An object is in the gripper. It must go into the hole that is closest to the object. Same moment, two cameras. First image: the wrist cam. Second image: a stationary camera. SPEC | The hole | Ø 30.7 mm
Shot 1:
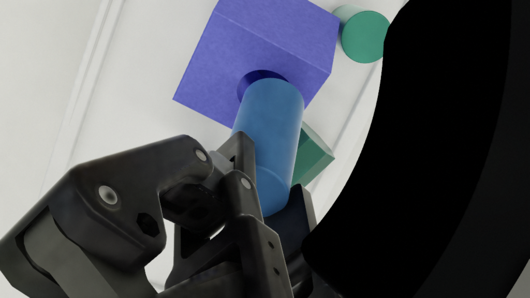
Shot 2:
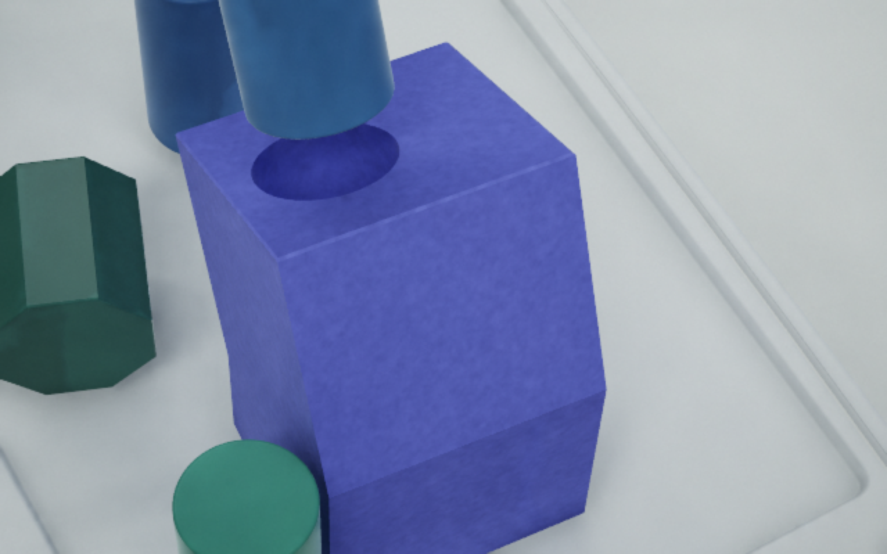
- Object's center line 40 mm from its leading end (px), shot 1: (259, 159)
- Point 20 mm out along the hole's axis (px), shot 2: (308, 74)
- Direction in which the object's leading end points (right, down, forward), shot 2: [0.15, 0.82, 0.56]
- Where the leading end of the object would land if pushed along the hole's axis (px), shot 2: (337, 190)

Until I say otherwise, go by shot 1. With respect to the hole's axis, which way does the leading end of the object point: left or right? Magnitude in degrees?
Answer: Left, 1.3°

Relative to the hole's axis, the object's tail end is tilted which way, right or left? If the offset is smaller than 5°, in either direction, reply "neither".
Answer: neither
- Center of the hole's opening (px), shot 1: (265, 94)
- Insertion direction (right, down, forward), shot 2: [0.14, 0.83, 0.54]
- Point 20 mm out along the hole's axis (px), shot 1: (257, 118)
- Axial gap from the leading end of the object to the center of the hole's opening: 20.4 mm
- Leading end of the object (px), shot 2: (320, 100)
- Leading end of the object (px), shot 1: (273, 103)
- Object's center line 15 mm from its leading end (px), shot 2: (305, 33)

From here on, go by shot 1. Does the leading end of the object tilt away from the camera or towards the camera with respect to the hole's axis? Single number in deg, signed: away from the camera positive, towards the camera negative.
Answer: 0.9

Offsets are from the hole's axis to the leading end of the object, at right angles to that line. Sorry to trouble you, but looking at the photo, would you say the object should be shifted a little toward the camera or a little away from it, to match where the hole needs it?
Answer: away
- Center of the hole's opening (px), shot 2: (325, 160)
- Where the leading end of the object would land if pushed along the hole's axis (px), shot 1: (280, 79)

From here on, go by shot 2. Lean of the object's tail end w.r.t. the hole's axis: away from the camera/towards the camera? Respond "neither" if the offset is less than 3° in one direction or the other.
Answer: neither
